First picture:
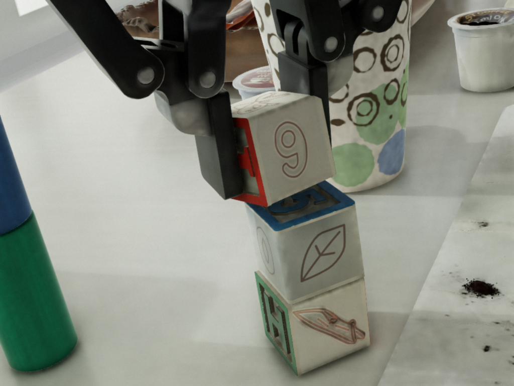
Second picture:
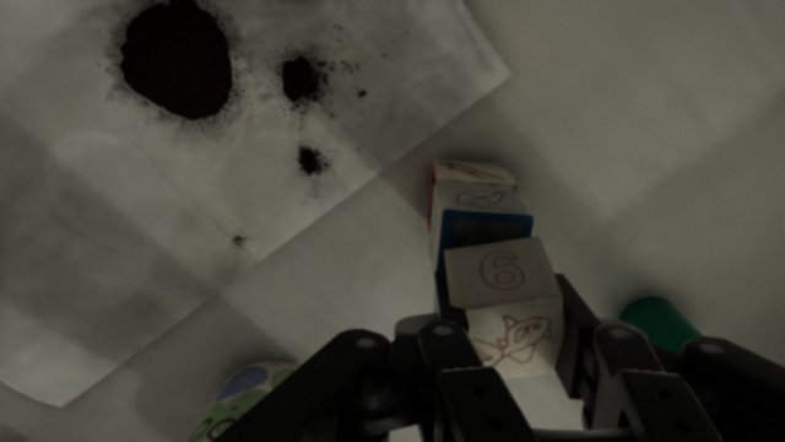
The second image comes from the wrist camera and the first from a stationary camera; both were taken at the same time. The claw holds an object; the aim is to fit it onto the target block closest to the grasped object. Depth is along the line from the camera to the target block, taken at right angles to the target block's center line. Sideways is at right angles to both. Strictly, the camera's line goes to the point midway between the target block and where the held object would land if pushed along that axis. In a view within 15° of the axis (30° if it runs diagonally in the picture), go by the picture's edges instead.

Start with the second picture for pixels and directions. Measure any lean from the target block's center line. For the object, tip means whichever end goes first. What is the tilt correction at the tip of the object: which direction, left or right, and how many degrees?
Left, 4°
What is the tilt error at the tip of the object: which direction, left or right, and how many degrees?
Right, 4°
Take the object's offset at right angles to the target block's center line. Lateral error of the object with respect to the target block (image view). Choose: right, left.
Right
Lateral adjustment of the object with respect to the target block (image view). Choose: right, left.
Left
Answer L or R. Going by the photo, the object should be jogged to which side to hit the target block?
L
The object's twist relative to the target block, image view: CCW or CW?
CCW
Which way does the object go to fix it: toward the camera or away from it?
Toward the camera, 8.0 mm.
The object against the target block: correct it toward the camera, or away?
toward the camera
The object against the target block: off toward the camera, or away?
away
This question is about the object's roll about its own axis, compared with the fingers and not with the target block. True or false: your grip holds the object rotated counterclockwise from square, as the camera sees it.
True
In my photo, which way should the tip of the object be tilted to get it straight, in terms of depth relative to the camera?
Away from the camera
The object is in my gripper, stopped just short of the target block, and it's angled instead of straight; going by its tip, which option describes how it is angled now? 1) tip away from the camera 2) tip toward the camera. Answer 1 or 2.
2
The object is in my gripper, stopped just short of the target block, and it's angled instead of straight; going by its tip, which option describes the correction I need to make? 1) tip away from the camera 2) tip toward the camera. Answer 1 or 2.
1
